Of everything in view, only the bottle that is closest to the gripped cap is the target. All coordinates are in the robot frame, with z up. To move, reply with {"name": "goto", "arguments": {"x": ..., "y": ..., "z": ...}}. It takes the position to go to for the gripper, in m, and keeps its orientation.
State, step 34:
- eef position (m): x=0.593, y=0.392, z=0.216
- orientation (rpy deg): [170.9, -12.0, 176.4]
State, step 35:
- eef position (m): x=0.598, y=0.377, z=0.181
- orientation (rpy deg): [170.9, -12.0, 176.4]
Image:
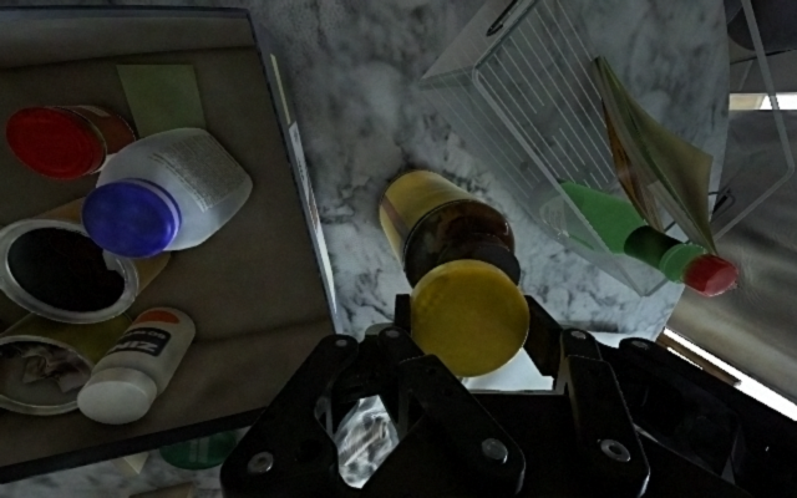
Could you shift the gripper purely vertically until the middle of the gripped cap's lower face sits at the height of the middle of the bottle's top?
{"name": "goto", "arguments": {"x": 0.598, "y": 0.377, "z": 0.150}}
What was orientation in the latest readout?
[170.9, -12.0, 176.4]
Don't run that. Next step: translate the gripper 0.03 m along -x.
{"name": "goto", "arguments": {"x": 0.568, "y": 0.377, "z": 0.181}}
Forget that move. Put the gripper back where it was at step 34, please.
{"name": "goto", "arguments": {"x": 0.593, "y": 0.392, "z": 0.216}}
